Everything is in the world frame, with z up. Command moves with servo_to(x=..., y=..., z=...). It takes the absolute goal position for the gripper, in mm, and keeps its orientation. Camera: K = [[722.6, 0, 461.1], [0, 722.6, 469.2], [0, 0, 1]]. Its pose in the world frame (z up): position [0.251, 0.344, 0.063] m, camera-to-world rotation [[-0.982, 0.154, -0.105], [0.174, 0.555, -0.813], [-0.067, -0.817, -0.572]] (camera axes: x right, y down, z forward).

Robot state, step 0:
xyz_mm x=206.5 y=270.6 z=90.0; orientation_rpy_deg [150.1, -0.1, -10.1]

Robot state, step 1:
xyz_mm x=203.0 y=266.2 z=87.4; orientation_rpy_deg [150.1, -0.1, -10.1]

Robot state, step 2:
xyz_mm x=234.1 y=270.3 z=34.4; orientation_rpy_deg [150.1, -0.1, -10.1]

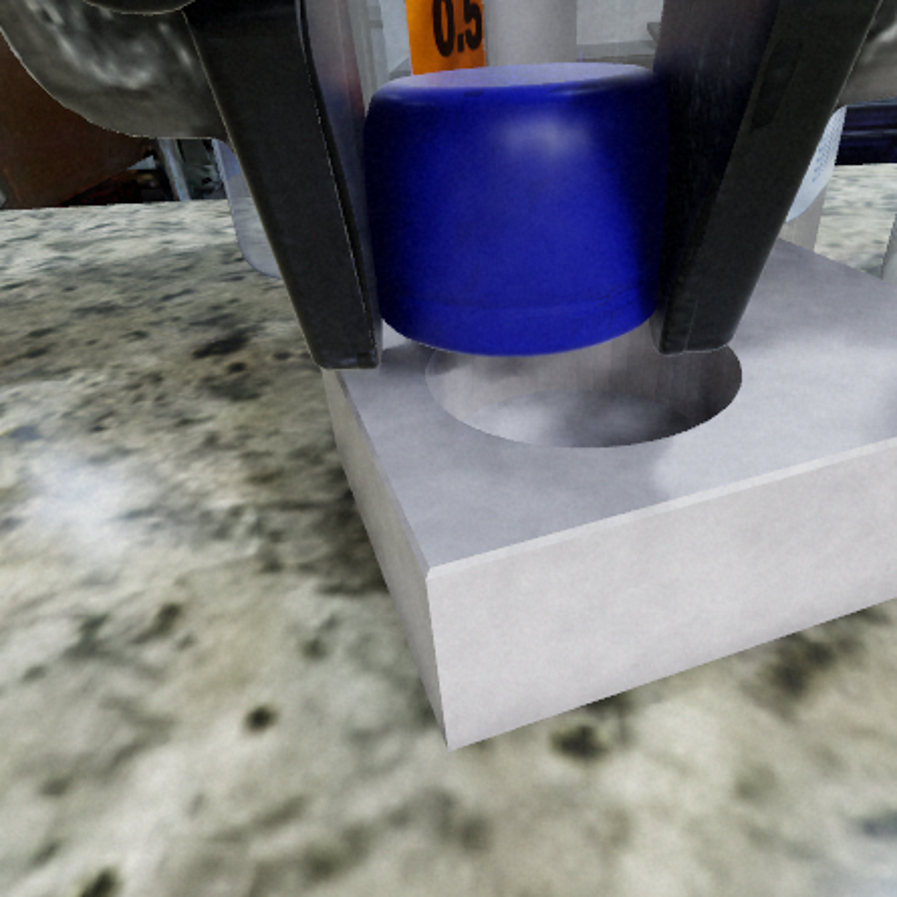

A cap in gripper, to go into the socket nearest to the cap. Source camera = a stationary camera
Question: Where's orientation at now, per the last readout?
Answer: [150.1, -0.1, -10.1]
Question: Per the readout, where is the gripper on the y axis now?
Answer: 270.3 mm
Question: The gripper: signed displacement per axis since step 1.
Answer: x=31.1 y=4.1 z=-53.0
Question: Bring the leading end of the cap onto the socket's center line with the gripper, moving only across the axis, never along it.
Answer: servo_to(x=226.6, y=269.6, z=34.4)
